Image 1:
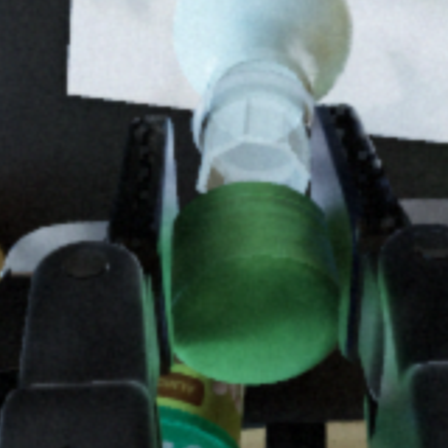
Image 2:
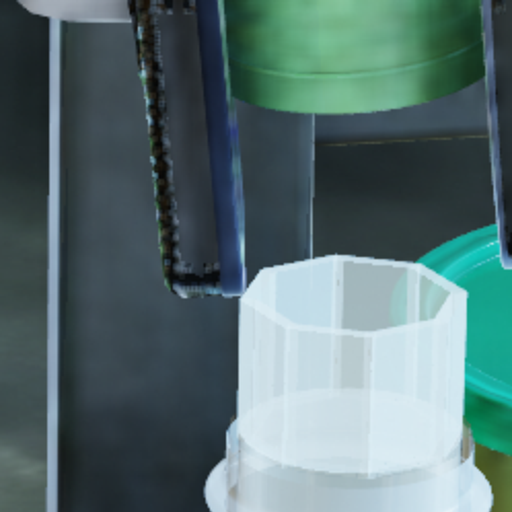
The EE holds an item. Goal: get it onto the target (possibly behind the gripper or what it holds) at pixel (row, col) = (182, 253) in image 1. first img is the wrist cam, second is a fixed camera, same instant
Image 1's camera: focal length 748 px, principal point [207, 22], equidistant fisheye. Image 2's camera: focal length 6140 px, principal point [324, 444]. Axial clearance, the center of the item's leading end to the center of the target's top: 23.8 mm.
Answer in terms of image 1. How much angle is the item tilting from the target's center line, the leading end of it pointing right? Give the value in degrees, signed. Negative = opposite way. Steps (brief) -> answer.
Leading end at [250, 249]
10 mm back along its center line: [253, 293]
If it were straight, that would be at [246, 294]
The difference has a component of 6.7 px right
At about 7.06 px/mm, that's 6.7 / 7.06 = 0.9 mm
Its tail end leans asin(0.9 / 10) = 5° that way, so its leading end points left
Final answer: -5
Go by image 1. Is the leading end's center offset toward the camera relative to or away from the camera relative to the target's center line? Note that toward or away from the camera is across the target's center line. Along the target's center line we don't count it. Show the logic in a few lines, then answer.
Image 1: leading end at [250, 249], target at [253, 182]
Image 2: leading end at [355, 62], target at [354, 295]
Let g be the gap along the axis, d the offset away from image 1's camera, and s the offset to the right in image 1
s ≈ 0.3 mm
In image 1 it looks 10.4 mm out along the axis: 0.57 g + 0.82 d = 10.4
In image 2 it looks 20.7 mm out along the axis: 0.93 g + 0.36 d + 0.02 s = 20.7
Solving: g = 23.7 mm, d = -3.8 mm
Final answer: toward
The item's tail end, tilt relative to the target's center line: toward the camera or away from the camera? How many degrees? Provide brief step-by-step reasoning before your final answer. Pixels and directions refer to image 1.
Leading end at [250, 249]
10 mm back along its center line: [253, 293]
If it were straight, that would be at [246, 294]
The difference has a component of 1.3 px toward the camera
At about 5.03 px/mm, that's 1.3 / 5.03 = 0.3 mm
Its tail end leans asin(0.3 / 10) = 2° that way, so its leading end points away from the camera
Final answer: toward, 2°
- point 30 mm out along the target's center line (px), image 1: [244, 295]
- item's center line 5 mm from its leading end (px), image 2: [351, 9]
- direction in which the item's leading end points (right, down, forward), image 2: [0.07, 0.91, 0.40]
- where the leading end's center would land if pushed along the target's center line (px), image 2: [348, 311]
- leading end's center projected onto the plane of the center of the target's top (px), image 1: [255, 164]
